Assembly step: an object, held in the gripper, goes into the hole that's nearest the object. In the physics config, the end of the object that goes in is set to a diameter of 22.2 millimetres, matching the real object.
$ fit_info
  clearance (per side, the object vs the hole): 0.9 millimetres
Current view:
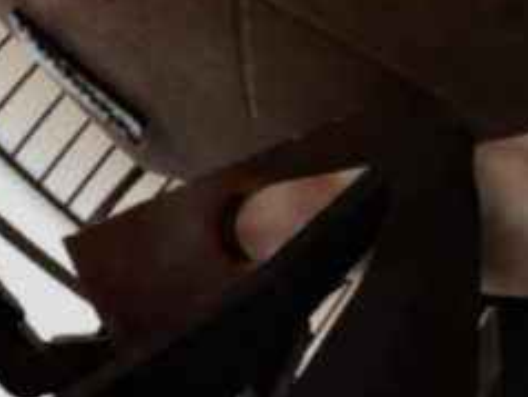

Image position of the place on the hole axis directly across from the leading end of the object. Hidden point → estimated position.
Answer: (260, 226)

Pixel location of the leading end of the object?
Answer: (266, 227)

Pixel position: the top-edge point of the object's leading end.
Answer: (265, 191)

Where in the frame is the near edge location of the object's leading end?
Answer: (234, 227)

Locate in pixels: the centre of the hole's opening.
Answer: (257, 226)

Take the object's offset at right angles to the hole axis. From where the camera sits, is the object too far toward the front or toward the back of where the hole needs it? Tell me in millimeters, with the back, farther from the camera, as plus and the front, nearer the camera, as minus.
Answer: +1.7 mm

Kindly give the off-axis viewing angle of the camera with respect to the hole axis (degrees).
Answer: 20°

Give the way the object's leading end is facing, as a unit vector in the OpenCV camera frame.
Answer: [-0.61, 0.13, 0.78]

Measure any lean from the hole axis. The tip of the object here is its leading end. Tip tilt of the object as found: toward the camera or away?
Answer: As found, the tip is tilted 5° toward the camera.

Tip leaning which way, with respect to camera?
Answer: Toward the camera.

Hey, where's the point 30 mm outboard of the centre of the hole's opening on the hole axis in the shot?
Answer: (304, 225)

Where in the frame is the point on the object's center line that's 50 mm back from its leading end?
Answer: (386, 223)

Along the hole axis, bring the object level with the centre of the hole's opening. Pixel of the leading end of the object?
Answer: (263, 227)

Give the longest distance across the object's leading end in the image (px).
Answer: 71 px

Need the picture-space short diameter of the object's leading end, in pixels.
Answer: 62 px
